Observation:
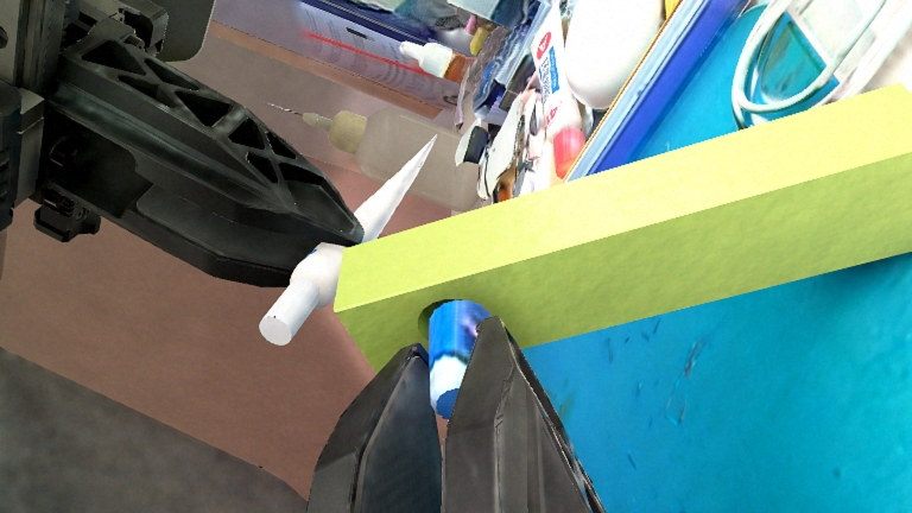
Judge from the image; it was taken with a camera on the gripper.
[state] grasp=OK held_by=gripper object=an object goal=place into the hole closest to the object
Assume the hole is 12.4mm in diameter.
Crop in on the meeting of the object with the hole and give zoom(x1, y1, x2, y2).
zoom(340, 200, 580, 440)
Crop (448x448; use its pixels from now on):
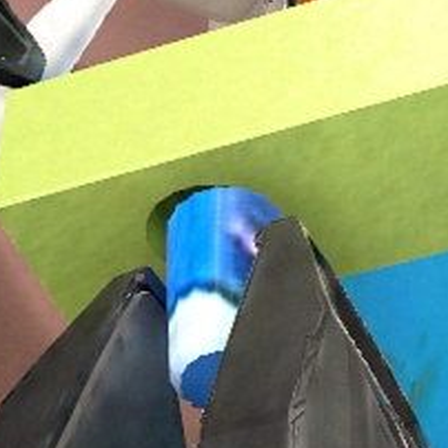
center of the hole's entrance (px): (210,231)
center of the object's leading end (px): (226,229)
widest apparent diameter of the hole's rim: 129 px
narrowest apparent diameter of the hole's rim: 89 px
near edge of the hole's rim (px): (209,184)
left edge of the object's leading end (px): (166,229)
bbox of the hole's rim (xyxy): [145, 185, 274, 274]
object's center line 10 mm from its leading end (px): (226,305)
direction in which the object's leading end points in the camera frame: [0.01, -0.58, 0.82]
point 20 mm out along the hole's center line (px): (208,397)
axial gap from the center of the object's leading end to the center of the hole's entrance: 5.4 mm
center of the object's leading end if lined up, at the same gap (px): (209,272)
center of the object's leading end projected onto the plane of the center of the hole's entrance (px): (226,188)
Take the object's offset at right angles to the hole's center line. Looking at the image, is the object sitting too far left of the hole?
No
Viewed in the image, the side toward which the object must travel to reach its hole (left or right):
Left
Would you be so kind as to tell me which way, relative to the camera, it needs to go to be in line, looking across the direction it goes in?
Away from the camera
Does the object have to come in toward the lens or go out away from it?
out
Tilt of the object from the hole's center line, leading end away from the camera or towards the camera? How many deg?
5° away
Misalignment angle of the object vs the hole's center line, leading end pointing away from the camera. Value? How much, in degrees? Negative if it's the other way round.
5
